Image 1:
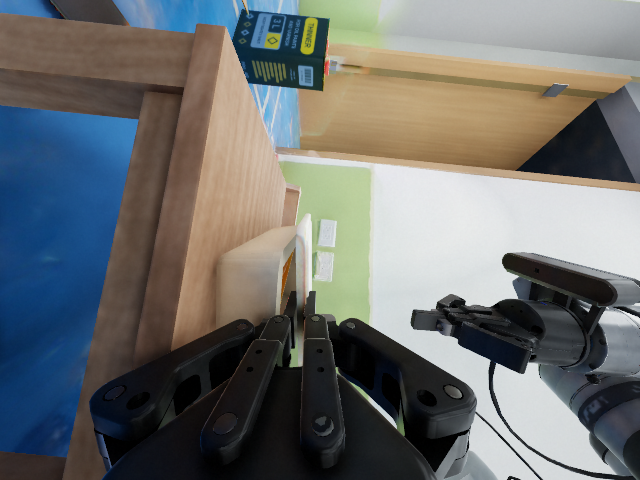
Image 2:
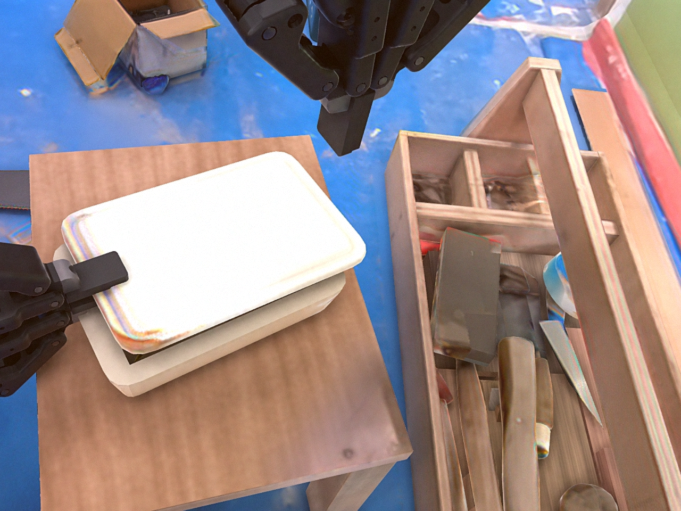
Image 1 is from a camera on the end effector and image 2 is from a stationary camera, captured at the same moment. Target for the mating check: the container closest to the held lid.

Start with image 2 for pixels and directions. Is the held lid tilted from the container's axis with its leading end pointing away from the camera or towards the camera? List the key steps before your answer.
Leading end at (218, 241)
10 mm back along its center line: (219, 231)
If it were straight, that would be at (219, 232)
The difference has a component of 1.3 px away from the camera
At about 1.22 px/mm, that's 1.3 / 1.22 = 1.1 mm
Its tail end leans asin(1.1 / 10) = 6° that way, so its leading end points towards the camera
Final answer: towards

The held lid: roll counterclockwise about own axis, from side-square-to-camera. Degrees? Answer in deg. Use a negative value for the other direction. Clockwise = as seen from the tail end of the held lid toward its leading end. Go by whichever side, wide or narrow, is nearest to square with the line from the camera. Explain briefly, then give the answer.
Across its leading end, its midline runs from (88, 288) to (327, 202)
Square to the camera, that would run from (80, 236) to (347, 245)
So it's rolled about 28° counterclockwise
Final answer: 28

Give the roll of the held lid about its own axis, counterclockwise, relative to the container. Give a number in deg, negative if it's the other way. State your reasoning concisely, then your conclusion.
Across its leading end, its midline runs from (88, 288) to (327, 202)
Matched to the container, that would run from (88, 287) to (327, 202)
So it's rolled about 1° counterclockwise
Final answer: 1

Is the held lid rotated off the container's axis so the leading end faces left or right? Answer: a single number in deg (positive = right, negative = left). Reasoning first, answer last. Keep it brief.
Leading end at (218, 241)
10 mm back along its center line: (219, 231)
If it were straight, that would be at (219, 232)
The difference has a component of 0.2 px left
At about 1.53 px/mm, that's 0.2 / 1.53 = 0.1 mm
Its tail end leans asin(0.1 / 10) = 1° that way, so its leading end points right
Final answer: 1

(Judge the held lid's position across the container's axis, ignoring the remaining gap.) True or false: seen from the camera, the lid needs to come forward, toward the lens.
True

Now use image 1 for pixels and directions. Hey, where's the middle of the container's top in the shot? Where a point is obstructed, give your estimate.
(293, 287)

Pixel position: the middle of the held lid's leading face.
(303, 273)

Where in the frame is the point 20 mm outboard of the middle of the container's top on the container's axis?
(312, 289)

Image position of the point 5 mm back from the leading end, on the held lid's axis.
(308, 273)

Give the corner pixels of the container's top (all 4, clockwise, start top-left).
(304, 223), (298, 299), (268, 420), (279, 253)

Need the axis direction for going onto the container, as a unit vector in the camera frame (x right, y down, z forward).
[-0.99, -0.10, -0.01]

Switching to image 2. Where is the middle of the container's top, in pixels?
(204, 267)

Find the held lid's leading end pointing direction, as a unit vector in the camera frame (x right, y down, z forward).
[-0.16, 0.64, 0.75]

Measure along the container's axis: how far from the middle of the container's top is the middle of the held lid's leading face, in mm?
8.9 mm

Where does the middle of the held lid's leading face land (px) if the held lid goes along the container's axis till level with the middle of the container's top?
(218, 248)

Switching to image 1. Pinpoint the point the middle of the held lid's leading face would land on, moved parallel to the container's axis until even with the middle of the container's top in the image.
(295, 272)
